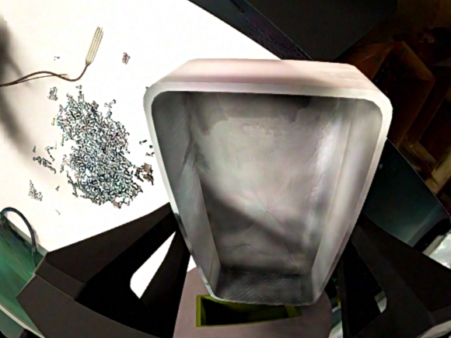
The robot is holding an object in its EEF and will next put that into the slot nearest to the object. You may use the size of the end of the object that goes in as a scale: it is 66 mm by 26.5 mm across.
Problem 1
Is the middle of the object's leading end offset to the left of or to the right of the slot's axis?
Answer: Right
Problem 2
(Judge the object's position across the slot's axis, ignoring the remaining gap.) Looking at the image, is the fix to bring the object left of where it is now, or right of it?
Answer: The fix is to bring it left.
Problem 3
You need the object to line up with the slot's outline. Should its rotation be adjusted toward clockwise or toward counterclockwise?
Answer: It should be adjusted toward counterclockwise.
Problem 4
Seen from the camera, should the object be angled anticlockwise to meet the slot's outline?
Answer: Yes
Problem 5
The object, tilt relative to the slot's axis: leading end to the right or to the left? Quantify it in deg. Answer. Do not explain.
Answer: Right, 1 degree
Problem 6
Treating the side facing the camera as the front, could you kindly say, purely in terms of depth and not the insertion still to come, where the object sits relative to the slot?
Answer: Behind it
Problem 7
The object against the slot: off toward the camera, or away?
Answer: away
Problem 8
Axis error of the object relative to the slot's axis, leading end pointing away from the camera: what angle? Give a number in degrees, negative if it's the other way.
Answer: 15
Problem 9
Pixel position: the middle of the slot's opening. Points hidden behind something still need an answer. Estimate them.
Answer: (246, 307)
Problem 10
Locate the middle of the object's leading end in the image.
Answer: (264, 287)
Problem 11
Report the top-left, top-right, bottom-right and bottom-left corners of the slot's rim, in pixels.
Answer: (200, 296), (287, 288), (297, 315), (200, 325)
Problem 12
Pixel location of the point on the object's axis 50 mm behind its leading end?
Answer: (264, 251)
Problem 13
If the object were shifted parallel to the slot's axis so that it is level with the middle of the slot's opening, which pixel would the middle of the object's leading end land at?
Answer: (264, 305)
